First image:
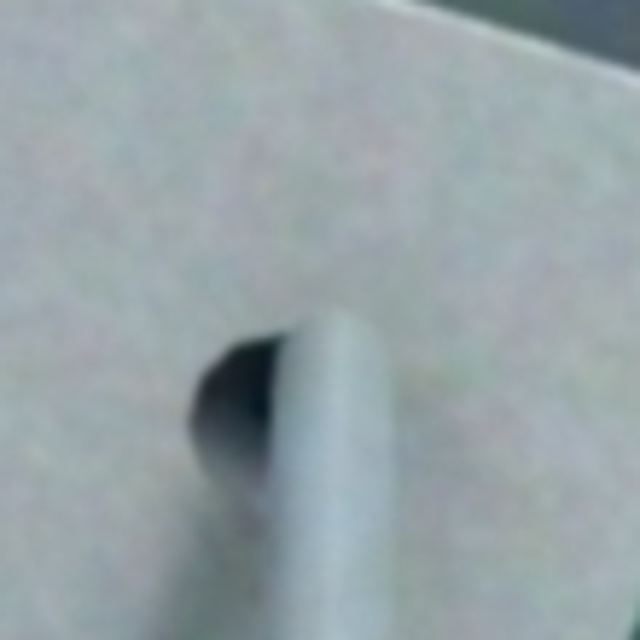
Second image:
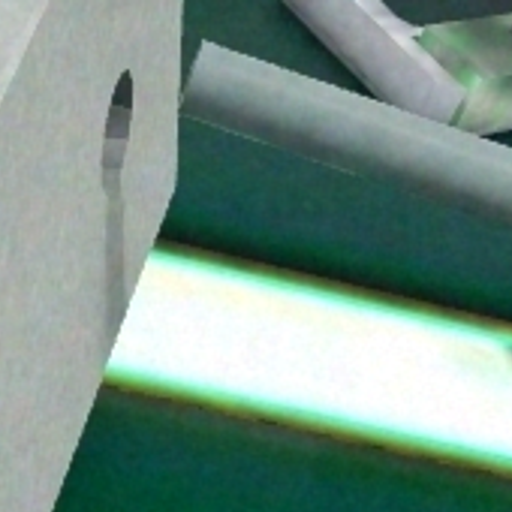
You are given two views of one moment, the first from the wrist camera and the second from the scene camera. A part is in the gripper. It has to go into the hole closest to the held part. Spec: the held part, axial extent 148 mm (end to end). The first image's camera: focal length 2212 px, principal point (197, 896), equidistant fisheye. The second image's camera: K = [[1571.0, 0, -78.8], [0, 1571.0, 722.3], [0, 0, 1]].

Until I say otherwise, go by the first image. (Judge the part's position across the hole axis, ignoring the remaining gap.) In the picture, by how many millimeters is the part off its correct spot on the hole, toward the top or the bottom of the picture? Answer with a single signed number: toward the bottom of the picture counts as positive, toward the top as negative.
-6 mm
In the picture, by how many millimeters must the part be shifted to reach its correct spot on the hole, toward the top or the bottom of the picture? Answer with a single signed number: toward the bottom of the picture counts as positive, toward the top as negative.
+6 mm
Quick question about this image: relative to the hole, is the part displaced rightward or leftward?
It's displaced rightward.
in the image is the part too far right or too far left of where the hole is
too far right
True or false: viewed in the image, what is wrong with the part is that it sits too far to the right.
True
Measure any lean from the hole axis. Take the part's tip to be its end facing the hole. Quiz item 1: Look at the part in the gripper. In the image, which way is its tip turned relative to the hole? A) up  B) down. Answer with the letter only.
A
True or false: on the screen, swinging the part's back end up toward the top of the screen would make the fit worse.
False
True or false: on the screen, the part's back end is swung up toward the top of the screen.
False
